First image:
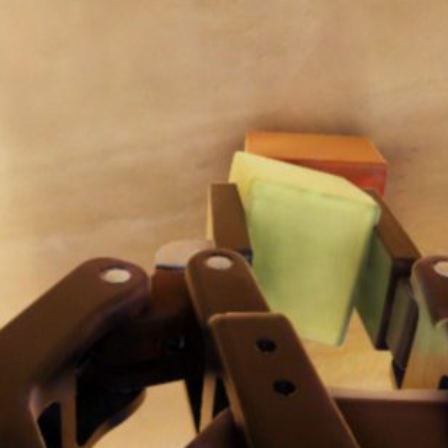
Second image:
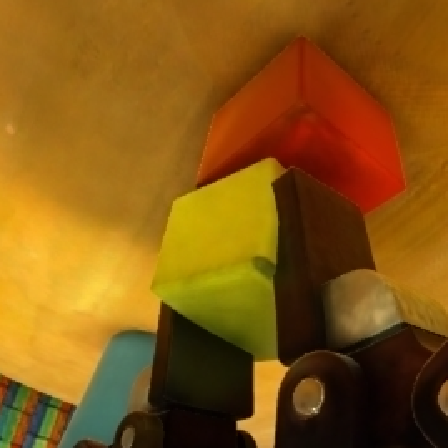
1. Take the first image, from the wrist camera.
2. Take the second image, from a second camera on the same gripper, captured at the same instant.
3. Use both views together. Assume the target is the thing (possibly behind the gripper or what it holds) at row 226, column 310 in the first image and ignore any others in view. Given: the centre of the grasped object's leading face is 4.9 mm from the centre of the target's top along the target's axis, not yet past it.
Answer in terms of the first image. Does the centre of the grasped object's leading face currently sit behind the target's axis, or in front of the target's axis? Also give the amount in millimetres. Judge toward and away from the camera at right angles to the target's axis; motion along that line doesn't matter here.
5.1 mm in front
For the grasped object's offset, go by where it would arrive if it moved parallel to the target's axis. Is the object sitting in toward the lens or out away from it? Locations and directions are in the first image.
in
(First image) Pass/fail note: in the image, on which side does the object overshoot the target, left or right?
Left
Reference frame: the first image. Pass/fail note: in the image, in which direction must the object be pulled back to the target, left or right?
Right
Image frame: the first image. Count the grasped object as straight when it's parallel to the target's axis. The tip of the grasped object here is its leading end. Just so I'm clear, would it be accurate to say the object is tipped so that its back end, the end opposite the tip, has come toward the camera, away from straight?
Yes
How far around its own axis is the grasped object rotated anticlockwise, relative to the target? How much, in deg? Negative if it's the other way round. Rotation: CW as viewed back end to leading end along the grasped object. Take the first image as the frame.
-9
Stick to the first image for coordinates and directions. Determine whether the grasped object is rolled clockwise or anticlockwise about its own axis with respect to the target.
Clockwise
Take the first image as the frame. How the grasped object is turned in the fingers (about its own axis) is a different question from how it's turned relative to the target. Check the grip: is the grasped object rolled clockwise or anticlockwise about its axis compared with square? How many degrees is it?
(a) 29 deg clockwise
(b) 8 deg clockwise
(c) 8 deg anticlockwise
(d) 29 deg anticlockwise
b
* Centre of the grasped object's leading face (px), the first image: (276, 223)
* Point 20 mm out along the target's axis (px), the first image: (319, 257)
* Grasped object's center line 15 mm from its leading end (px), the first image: (280, 241)
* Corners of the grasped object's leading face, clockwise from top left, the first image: (235, 150), (348, 173), (315, 295), (207, 272)
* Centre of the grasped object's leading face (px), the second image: (265, 221)
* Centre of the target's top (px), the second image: (301, 191)
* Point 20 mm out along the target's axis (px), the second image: (299, 262)
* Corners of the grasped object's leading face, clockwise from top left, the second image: (173, 199), (270, 148), (356, 240), (261, 275)
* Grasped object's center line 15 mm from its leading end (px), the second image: (254, 272)
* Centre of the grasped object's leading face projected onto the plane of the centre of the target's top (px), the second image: (266, 206)
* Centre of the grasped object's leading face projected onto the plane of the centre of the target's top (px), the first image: (274, 217)
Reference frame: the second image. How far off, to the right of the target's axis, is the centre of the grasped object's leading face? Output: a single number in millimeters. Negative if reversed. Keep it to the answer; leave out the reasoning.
-8.0
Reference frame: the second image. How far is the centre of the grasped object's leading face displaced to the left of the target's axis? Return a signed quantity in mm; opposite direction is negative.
+8.0
